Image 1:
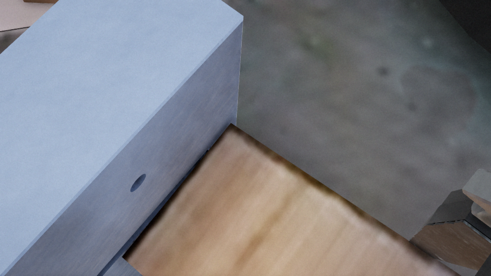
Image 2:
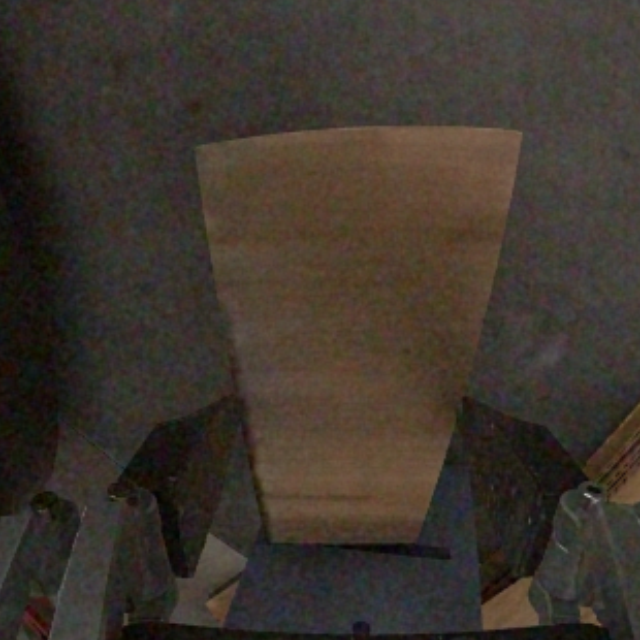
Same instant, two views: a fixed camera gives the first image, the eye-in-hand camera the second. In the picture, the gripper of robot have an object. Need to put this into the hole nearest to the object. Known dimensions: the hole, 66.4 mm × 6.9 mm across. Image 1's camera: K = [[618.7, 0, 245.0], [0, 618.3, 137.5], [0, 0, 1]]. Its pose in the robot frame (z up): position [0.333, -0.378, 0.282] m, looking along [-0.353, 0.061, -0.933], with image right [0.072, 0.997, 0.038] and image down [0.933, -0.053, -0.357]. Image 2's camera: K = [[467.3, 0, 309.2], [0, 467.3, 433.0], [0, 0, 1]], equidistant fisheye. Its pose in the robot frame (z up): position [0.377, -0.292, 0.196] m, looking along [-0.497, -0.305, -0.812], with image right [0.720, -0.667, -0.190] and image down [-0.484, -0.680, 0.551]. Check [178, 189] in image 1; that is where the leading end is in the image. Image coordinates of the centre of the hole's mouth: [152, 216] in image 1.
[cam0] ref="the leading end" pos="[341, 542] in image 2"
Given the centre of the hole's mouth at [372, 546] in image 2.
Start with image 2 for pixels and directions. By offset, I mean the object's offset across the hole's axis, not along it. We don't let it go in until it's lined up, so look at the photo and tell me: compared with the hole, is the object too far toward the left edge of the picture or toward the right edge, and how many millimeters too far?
Toward the left edge, 13.3 mm

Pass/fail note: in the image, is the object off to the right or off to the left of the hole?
Off to the left

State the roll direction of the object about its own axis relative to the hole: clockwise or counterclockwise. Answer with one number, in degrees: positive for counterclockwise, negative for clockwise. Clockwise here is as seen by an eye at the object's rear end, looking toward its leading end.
9

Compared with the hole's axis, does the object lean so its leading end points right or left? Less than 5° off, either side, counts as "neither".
neither

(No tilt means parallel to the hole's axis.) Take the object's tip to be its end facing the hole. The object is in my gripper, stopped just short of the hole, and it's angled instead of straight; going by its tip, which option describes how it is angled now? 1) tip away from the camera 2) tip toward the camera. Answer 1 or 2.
1

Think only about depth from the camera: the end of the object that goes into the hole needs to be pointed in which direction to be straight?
Toward the camera

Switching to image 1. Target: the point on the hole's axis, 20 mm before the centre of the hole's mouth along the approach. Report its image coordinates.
[194, 250]

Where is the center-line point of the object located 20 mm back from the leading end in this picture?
[218, 220]

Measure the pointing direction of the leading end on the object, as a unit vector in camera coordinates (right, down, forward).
[-0.75, -0.51, 0.43]

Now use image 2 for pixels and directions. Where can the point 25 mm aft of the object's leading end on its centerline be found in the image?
[343, 511]

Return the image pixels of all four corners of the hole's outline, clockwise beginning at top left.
[296, 530], [450, 548], [451, 560], [293, 541]

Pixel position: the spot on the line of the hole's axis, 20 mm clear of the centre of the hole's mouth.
[377, 511]

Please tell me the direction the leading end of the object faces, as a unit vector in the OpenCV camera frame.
[0.02, 0.66, 0.75]

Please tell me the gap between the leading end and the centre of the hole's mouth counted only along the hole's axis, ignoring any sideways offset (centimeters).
0.13 cm

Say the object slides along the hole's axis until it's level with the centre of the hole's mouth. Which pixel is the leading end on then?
[340, 545]

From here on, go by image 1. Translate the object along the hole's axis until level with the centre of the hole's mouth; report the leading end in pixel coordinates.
[175, 187]
